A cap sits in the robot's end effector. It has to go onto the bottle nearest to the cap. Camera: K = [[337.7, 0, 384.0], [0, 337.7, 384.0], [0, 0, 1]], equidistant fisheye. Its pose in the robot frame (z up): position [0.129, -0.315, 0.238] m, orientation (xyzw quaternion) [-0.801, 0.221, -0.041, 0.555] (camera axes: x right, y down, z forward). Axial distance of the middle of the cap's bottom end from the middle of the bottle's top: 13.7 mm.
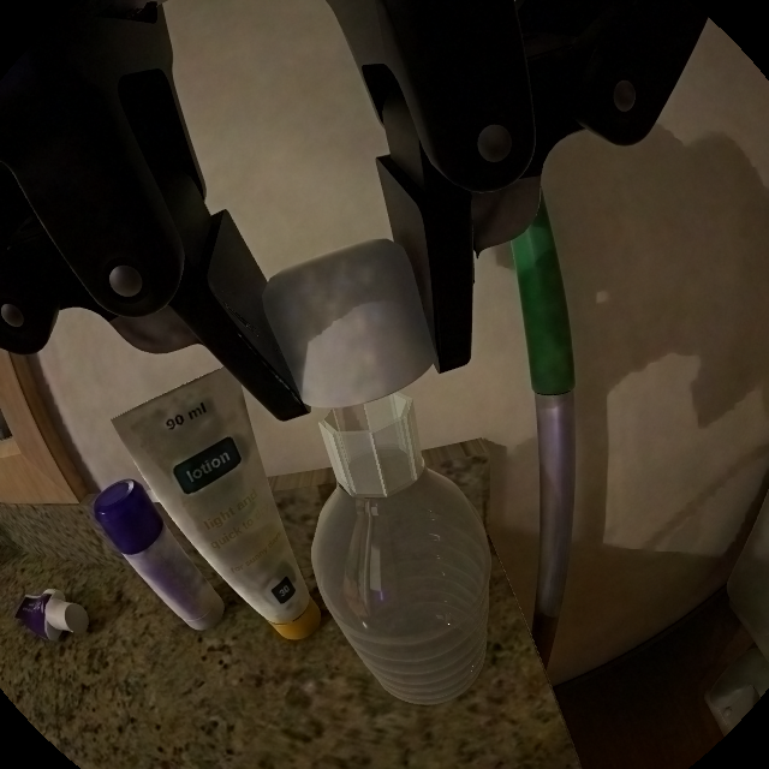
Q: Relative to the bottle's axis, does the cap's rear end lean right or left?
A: left

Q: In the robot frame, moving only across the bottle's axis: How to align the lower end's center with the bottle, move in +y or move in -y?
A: +y

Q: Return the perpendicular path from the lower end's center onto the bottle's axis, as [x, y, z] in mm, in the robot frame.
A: [0.9, 10.2, 0.0]

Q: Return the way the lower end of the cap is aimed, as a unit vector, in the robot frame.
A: [0.13, 0.03, -0.99]

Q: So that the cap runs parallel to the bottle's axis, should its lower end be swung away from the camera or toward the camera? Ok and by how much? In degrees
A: toward, 4°

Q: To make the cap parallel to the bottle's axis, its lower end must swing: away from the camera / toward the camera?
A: toward

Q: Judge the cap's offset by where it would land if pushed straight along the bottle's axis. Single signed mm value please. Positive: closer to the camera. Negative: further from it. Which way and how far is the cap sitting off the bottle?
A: 10

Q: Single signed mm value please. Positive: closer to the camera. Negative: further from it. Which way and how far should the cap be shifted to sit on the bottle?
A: -10

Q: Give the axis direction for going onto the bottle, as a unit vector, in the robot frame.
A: [0.00, 0.00, -1.00]

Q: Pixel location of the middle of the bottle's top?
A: (365, 409)

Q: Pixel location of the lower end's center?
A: (365, 368)

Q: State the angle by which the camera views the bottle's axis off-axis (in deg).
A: 64°

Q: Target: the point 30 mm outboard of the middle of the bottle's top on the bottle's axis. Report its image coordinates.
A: (337, 284)

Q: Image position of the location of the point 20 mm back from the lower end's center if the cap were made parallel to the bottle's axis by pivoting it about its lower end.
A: (344, 267)

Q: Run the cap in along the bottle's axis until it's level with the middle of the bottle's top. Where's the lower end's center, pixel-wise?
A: (378, 428)
